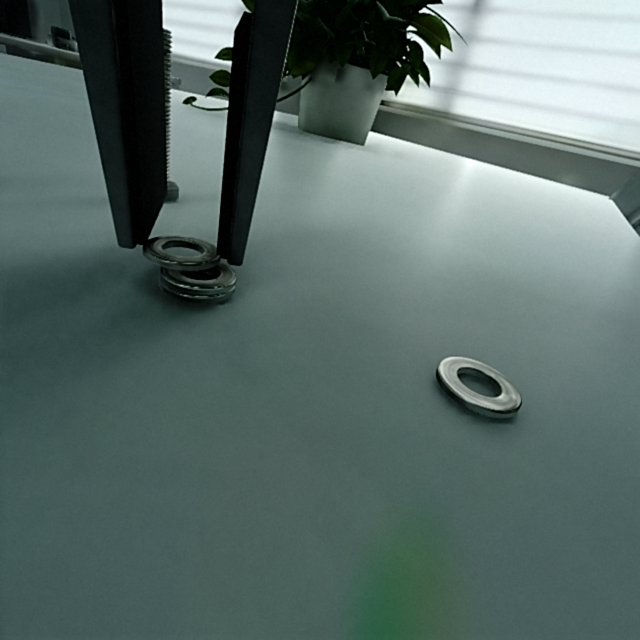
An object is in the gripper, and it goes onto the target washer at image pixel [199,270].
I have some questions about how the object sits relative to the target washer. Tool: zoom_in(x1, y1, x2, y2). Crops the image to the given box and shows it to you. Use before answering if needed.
zoom_in(80, 140, 280, 340)
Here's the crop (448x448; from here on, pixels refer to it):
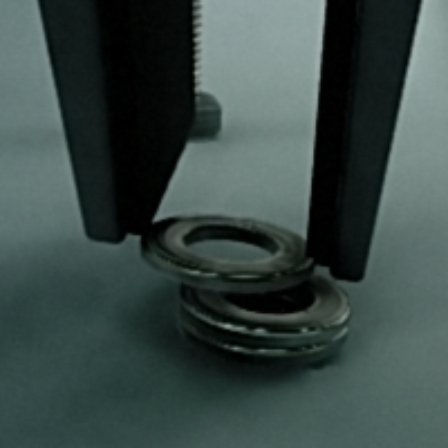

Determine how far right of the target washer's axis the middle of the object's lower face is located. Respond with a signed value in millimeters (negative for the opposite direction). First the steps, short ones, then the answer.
Leading end at [230, 258], target washer at [268, 293]
Gap along the axis ≈ 2.1 mm
Pushed straight on, it lands at [229, 274]
Its miss has a component of 39.5 px left
Scale that way ≈ 8.83 px/mm
Offset = 39.5 / 8.83 = 4.5 mm
Answer: -4.5

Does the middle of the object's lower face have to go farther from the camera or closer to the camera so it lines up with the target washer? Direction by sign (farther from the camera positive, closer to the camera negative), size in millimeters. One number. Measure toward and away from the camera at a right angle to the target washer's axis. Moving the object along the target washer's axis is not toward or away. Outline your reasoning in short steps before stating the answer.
Leading end at [230, 258], target washer at [268, 293]
Gap along the axis ≈ 2.1 mm
Pushed straight on, it lands at [229, 274]
Its miss has a component of 15.3 px farther from the camera
Scale that way ≈ 3.43 px/mm
Offset = 15.3 / 3.43 = 4.5 mm
Answer: -4.5
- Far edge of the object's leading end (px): [233, 228]
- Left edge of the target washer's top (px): [177, 284]
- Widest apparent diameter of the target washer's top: 174 px
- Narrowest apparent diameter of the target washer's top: 70 px
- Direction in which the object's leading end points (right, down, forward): [-0.22, 0.84, 0.49]
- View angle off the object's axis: 67 deg
